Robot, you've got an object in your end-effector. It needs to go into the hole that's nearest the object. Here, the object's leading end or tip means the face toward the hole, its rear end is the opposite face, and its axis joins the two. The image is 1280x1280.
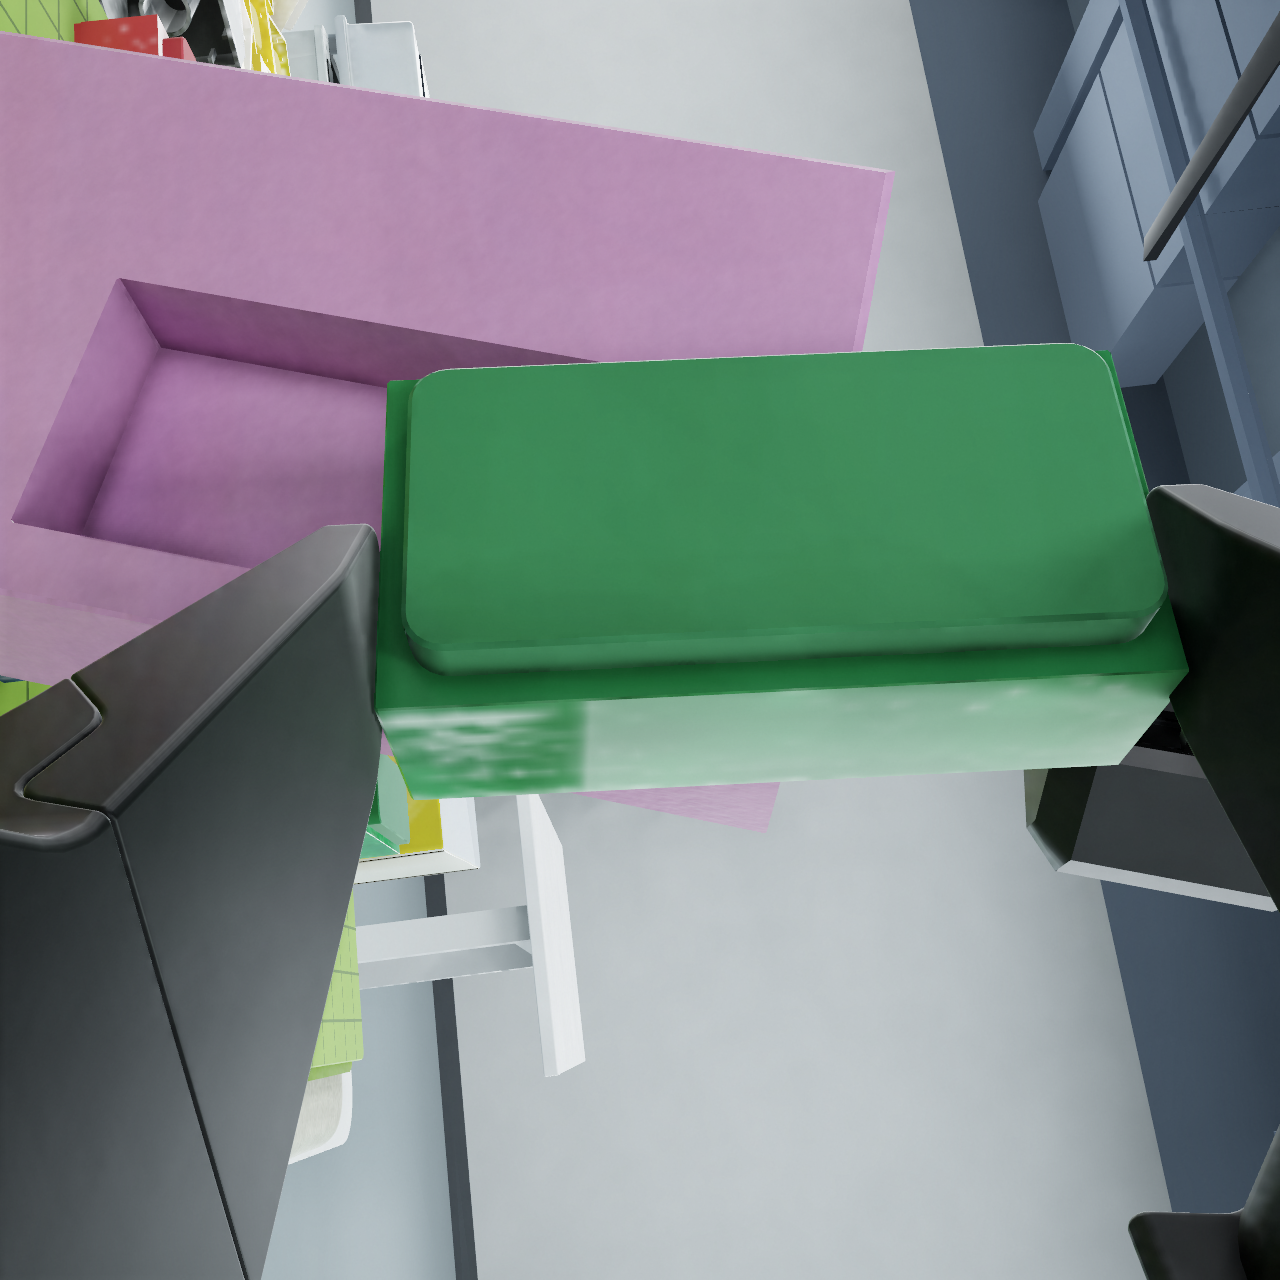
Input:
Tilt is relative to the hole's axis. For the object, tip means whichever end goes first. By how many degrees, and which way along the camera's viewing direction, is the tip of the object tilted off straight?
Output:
5° toward the camera
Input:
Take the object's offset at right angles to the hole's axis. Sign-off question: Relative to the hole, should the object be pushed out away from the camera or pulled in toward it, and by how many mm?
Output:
Out away from the camera, 37 mm
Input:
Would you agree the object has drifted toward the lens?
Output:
Yes
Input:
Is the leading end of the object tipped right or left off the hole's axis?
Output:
Left
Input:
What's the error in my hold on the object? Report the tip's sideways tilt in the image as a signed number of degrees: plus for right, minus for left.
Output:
-2°
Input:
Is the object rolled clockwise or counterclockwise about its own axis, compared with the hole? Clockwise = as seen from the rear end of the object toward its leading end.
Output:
Counterclockwise
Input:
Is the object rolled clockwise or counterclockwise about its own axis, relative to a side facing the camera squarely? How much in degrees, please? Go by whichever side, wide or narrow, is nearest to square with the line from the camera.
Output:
Counterclockwise, 13°
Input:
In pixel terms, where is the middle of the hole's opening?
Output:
(338, 445)
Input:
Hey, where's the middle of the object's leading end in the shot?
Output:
(751, 626)
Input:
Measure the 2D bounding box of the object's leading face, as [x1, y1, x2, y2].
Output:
[411, 473, 1120, 801]
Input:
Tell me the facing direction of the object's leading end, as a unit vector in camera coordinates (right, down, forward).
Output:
[0.00, 0.47, 0.89]
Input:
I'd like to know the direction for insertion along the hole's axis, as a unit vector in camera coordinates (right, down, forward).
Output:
[0.02, 0.38, 0.93]
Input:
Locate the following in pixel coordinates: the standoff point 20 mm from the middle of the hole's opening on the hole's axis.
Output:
(292, 340)
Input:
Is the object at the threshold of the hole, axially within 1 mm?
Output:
No
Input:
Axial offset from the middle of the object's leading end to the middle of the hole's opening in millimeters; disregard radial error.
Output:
13 mm
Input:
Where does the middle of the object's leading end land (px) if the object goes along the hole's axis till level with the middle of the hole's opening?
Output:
(744, 674)
